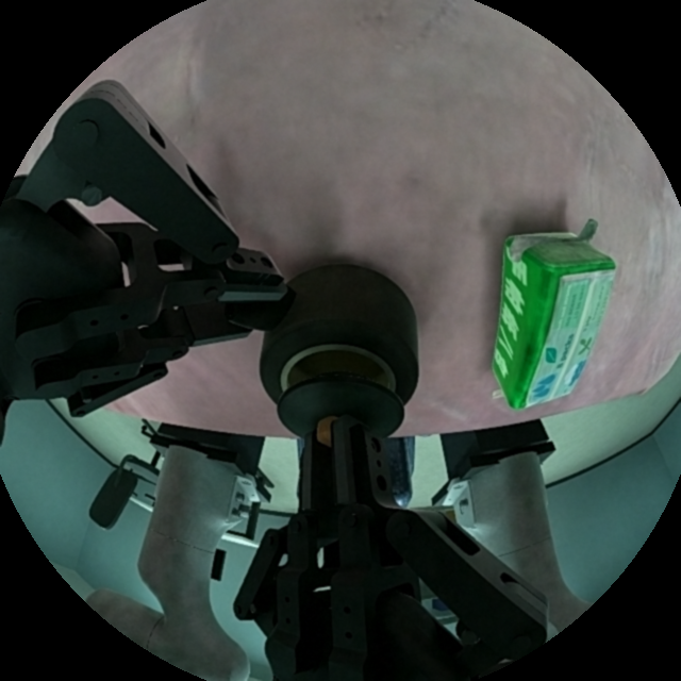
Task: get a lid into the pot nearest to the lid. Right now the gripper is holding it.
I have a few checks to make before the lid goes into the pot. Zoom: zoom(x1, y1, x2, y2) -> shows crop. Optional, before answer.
zoom(240, 260, 470, 490)
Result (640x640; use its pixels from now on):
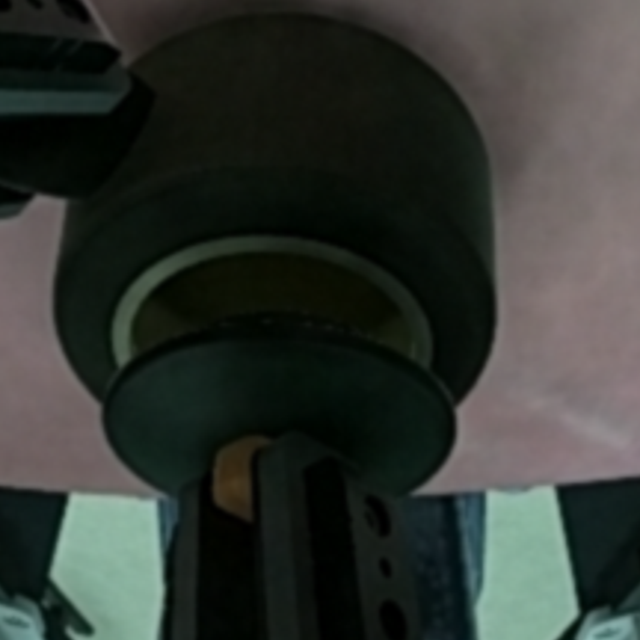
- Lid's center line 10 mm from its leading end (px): [278, 433]
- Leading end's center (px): [281, 386]
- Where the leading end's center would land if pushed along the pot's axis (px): [282, 360]
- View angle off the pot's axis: 49.1°
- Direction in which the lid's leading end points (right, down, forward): [0.04, -0.65, 0.75]
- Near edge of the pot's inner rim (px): [277, 250]
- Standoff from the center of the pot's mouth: 0.6 cm
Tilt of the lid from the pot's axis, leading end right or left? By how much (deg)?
Left, 0.4°
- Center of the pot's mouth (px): [270, 360]
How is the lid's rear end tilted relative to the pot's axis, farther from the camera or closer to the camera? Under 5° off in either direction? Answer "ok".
ok
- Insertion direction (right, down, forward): [0.05, -0.61, 0.79]
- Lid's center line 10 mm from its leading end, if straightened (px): [278, 431]
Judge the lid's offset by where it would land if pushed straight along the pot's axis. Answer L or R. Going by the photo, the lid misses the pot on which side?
R
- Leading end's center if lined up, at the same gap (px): [269, 386]
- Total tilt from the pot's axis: 3.1°
